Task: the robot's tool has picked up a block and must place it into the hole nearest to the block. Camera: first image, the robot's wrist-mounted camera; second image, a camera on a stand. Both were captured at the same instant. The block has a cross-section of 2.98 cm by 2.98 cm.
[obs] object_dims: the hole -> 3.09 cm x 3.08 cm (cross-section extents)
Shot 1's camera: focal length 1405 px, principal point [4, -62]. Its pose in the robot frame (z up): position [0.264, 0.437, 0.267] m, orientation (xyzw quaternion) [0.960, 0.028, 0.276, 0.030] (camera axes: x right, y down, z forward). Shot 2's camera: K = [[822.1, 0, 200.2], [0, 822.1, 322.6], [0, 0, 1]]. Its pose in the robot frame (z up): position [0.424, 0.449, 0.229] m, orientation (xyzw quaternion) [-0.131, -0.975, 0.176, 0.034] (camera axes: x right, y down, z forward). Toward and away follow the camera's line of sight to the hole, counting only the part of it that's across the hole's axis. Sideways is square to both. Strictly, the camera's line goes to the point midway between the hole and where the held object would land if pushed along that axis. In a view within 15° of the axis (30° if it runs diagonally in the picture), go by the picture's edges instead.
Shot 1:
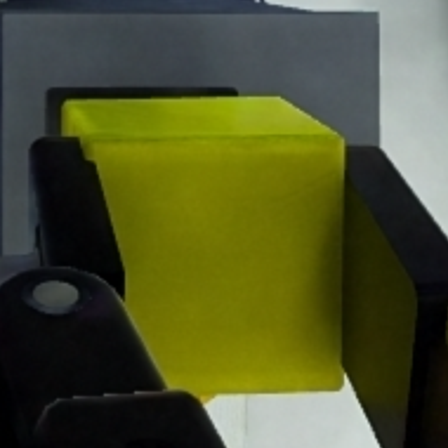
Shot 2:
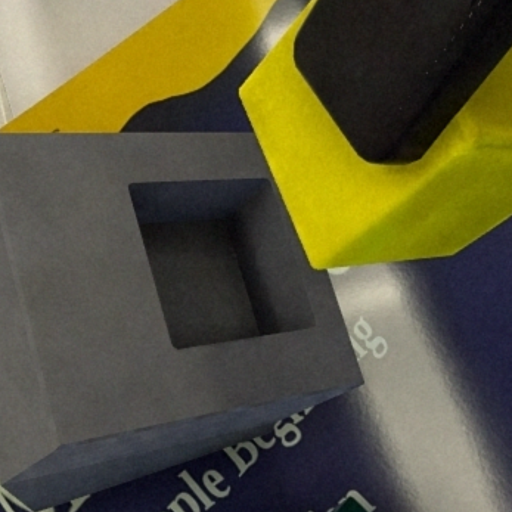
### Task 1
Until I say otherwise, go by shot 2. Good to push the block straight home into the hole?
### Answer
Not yet. Swing the block's back end 3.2 deg down in the image and 5.6 deg towards the camera, pivoting on its leading end. Shift the block 2.2 mm up in the image and 2.2 mm towards the camera. Then push it straight in.
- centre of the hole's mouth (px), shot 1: [142, 185]
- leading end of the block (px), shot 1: [172, 207]
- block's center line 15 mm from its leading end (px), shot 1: [193, 235]
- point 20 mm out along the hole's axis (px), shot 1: [172, 202]
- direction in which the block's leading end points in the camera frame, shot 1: [-0.05, -0.04, 1.00]
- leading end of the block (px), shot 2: [346, 177]
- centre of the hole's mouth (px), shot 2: [225, 257]
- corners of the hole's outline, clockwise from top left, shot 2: [126, 182], [269, 177], [317, 327], [173, 350]
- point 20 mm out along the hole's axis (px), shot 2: [285, 207]
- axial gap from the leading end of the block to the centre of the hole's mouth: 31.9 mm
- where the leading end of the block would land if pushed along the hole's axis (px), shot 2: [240, 261]
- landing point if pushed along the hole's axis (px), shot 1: [124, 179]
